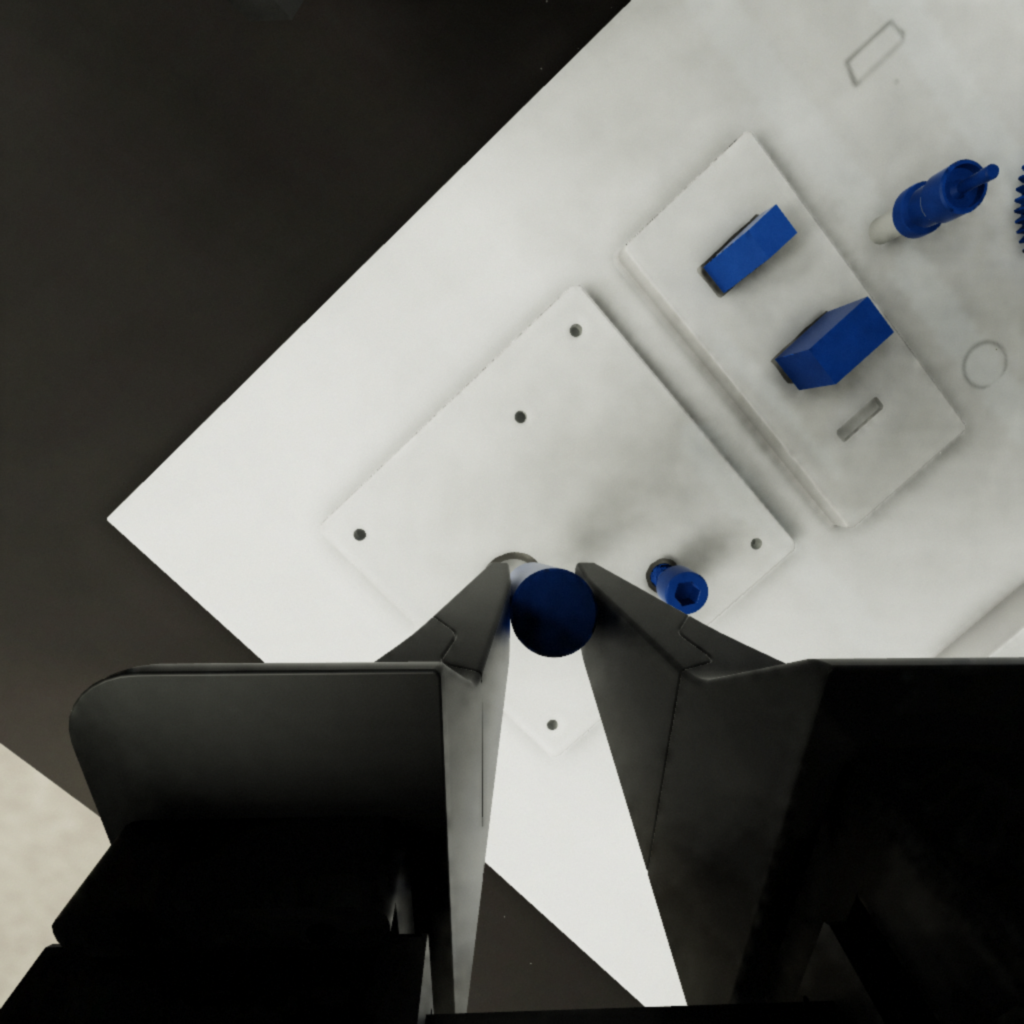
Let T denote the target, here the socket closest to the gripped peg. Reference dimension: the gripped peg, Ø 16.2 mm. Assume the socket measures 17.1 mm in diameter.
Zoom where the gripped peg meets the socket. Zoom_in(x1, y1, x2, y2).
zoom_in(410, 500, 680, 770)
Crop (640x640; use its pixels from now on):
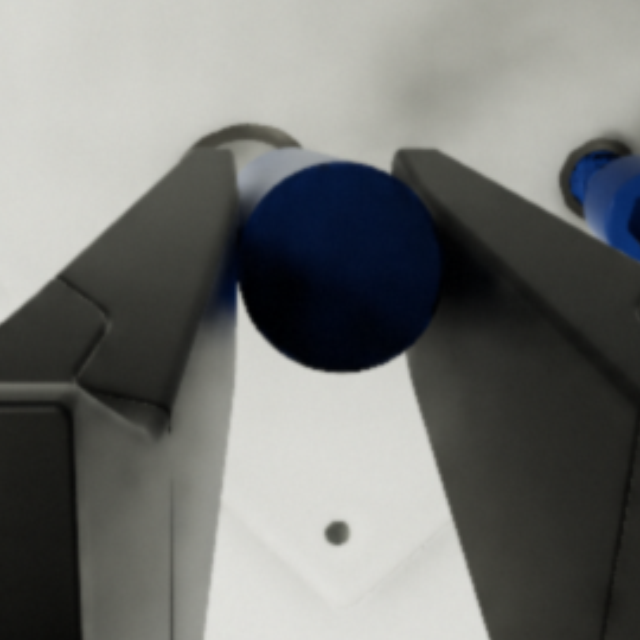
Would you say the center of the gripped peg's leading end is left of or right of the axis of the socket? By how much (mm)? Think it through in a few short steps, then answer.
Leading end at (291,215), socket at (245,201)
Gap along the axis ≈ 18.5 mm
Pushed straight in, it lands at (278,173)
Its miss has a component of 38.6 px right
Scale that way ≈ 7.37 px/mm
Offset = 38.6 / 7.37 = 5.2 mm
So: Right, 5.2 mm
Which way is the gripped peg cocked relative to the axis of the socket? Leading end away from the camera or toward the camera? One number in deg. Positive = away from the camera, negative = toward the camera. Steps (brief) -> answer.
Leading end at (291,215)
30 mm back along its center line: (317,241)
If it were straight, that would be at (322,313)
The difference has a component of 67.3 px toward the camera
At about 10.19 px/mm, that's 67.3 / 10.19 = 6.6 mm
Its back end leans asin(6.6 / 30) = 13° that way, so its leading end points away from the camera
So: 13
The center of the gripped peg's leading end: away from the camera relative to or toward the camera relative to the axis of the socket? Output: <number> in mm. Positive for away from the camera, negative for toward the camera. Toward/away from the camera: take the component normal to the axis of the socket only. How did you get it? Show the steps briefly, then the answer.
Leading end at (291,215), socket at (245,201)
Gap along the axis ≈ 18.5 mm
Pushed straight in, it lands at (278,173)
Its miss has a component of 18.6 px toward the camera
Scale that way ≈ 7.13 px/mm
Offset = 18.6 / 7.13 = 2.6 mm
So: -2.6
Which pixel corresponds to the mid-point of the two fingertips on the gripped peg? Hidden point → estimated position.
(298,200)
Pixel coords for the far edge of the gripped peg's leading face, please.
(308,281)
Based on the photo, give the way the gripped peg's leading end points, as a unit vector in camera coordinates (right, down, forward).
[-0.04, 0.08, 1.00]
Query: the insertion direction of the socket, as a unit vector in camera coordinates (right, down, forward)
[-0.05, -0.14, 0.99]
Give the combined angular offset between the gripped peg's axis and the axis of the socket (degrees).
13 degrees
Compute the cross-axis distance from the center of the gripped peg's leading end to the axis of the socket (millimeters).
5.9 mm
